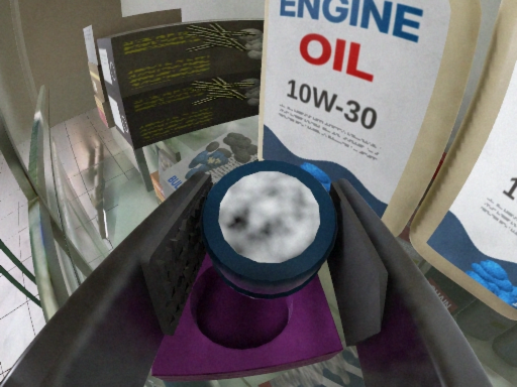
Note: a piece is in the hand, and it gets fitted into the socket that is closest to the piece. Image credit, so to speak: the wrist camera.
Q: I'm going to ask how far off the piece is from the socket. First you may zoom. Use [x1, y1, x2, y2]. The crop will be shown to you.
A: [140, 77, 450, 387]
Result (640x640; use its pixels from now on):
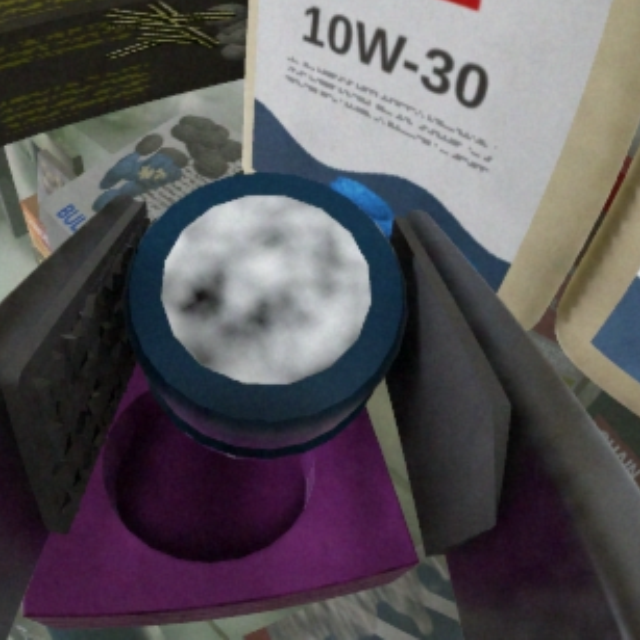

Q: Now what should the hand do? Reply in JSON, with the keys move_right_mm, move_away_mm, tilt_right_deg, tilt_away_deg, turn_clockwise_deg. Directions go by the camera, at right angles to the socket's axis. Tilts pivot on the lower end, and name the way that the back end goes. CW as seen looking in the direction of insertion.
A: {"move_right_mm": -9.7, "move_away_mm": -10.9, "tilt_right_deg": 2, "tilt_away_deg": 18, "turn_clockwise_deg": 0}
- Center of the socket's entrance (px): (208, 460)
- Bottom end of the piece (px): (262, 342)
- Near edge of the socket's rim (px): (203, 562)
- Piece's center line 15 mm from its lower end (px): (264, 310)
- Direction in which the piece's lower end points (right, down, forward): [0.01, 0.50, 0.87]
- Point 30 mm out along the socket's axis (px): (202, 383)
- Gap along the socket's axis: 26.9 mm
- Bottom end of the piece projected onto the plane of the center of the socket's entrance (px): (255, 416)
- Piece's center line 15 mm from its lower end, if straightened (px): (267, 284)
